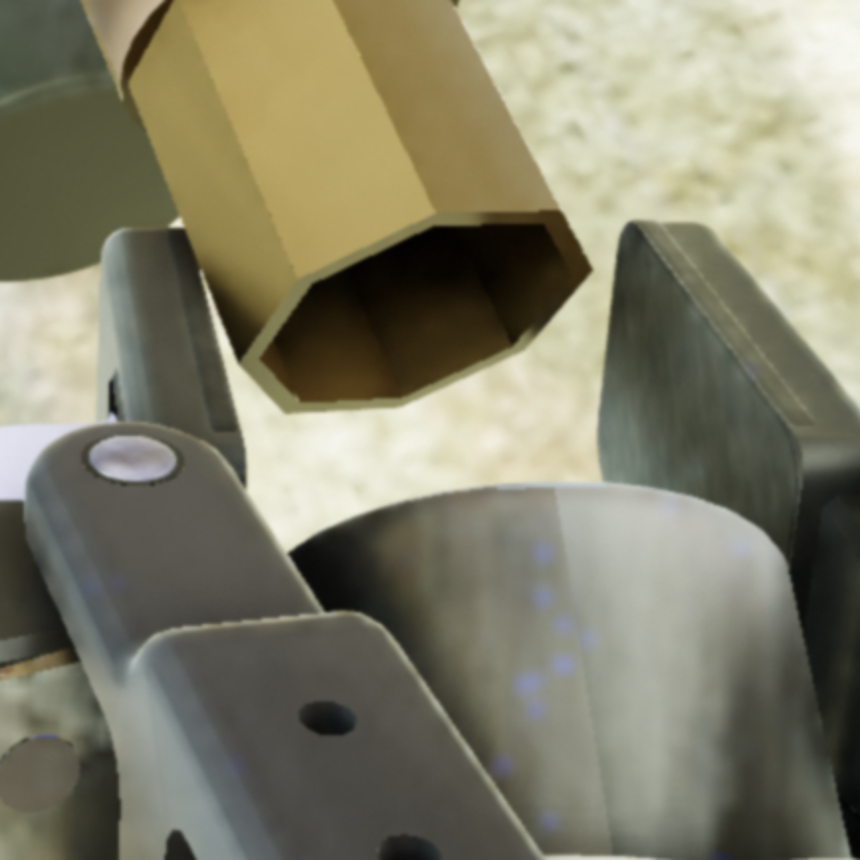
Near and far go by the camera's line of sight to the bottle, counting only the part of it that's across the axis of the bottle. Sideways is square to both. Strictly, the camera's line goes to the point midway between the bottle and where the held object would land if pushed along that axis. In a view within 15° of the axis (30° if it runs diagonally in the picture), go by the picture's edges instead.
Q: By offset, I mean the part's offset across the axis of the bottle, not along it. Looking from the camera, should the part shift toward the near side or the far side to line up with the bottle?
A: Far side
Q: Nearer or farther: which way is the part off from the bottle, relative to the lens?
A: Nearer
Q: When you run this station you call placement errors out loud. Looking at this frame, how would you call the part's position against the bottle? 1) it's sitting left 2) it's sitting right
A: 1
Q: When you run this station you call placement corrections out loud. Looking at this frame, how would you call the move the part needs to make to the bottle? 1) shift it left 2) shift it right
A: 2
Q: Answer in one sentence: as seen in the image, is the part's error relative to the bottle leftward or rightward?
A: Its error is leftward.
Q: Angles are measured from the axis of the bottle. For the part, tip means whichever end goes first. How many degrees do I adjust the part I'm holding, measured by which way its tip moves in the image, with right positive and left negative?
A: -15°
